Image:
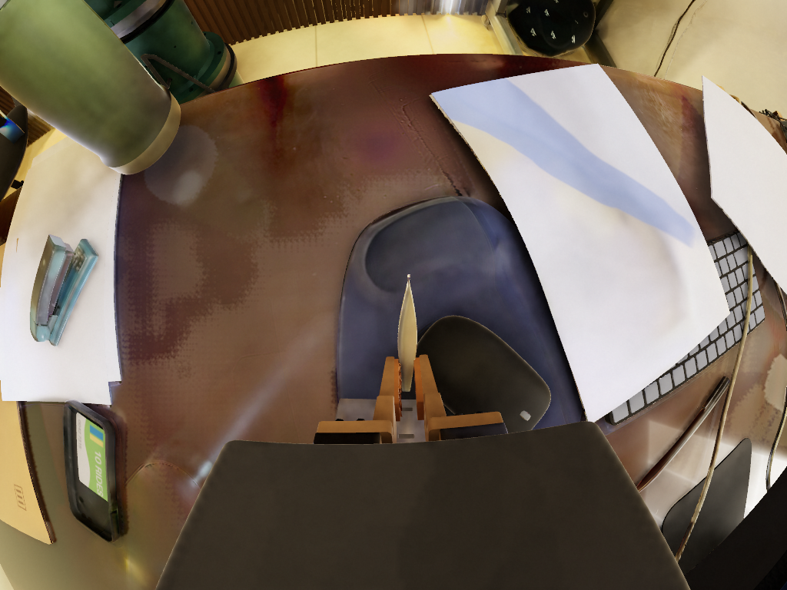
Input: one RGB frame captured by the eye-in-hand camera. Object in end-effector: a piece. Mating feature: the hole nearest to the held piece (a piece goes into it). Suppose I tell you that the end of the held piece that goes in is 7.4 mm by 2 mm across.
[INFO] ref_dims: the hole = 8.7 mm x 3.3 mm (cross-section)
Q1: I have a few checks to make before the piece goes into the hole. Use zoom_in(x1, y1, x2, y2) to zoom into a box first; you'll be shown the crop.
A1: zoom_in(330, 330, 430, 430)
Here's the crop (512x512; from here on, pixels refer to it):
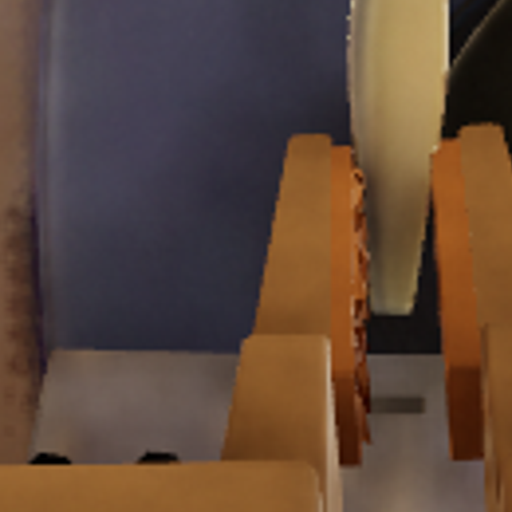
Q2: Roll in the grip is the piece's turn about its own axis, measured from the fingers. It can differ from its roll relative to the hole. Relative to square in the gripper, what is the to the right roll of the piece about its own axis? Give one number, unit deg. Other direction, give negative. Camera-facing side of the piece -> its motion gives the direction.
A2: -1
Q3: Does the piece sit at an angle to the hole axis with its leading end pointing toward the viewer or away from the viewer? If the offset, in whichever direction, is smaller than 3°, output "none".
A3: Away
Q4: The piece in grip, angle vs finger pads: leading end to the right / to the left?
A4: Left
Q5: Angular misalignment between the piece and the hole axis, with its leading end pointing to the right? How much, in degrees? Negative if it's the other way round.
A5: 0
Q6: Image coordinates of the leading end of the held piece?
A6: [391, 308]
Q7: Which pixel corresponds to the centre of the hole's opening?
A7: [387, 405]
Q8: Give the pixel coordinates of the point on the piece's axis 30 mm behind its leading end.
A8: [397, 83]
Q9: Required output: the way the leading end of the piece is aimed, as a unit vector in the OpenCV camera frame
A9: [0.00, 0.89, 0.45]
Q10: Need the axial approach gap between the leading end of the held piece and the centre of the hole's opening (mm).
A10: 14 mm
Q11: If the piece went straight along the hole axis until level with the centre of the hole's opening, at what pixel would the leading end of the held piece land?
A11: [388, 405]
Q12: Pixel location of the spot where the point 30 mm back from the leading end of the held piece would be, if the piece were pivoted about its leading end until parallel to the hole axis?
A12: [397, 68]
